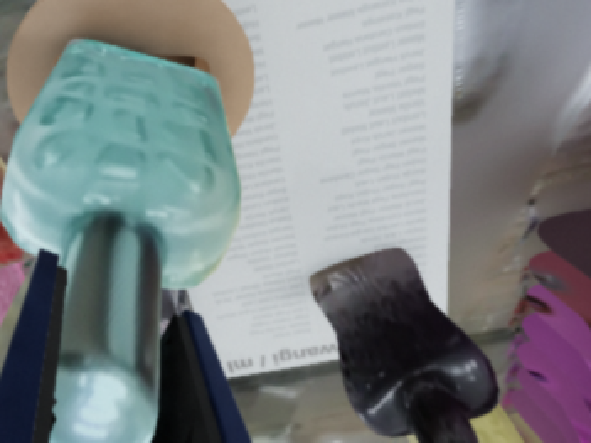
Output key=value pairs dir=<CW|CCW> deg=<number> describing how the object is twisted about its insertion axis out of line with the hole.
dir=CW deg=14
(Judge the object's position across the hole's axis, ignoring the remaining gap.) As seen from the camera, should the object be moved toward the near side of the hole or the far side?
far
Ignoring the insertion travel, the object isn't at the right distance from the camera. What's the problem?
It's too close to the camera.
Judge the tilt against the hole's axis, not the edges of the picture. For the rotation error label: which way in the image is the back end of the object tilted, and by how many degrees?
Left, 4°
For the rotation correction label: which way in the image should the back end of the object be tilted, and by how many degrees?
Right, 4°
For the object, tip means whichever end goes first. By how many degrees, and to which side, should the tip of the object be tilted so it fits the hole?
4° to the left
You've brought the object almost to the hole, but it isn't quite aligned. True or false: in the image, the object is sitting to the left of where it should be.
False
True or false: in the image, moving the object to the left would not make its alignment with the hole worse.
True
